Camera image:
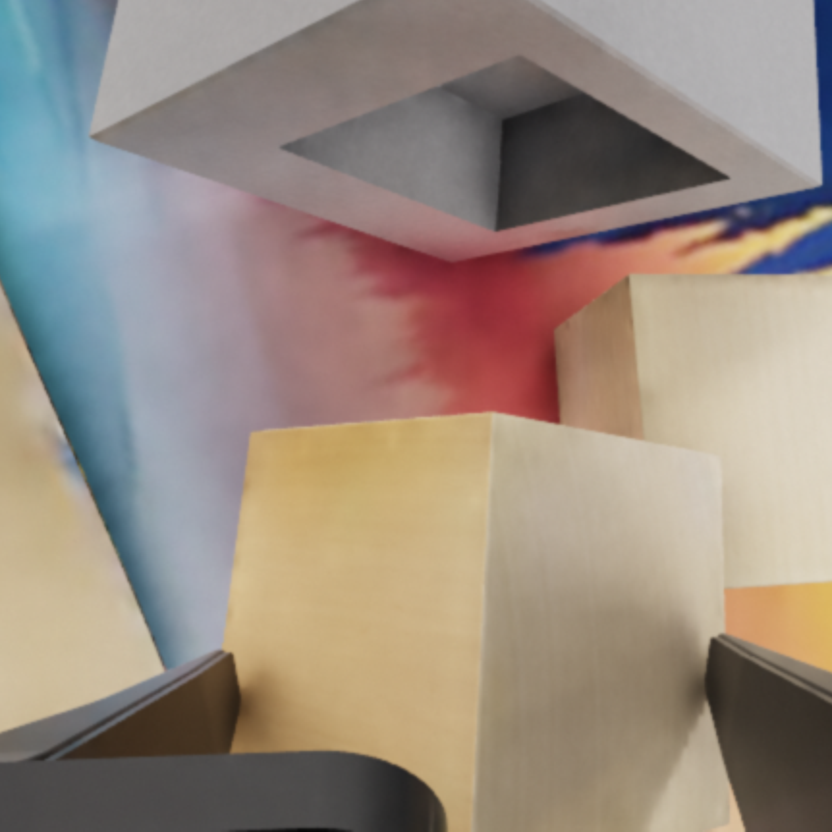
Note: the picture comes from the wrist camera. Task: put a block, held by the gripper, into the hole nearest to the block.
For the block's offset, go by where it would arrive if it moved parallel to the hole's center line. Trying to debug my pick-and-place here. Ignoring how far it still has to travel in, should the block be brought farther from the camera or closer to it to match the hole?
Closer

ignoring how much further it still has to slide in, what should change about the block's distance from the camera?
make it closer

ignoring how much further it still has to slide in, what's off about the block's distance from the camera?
it's too far
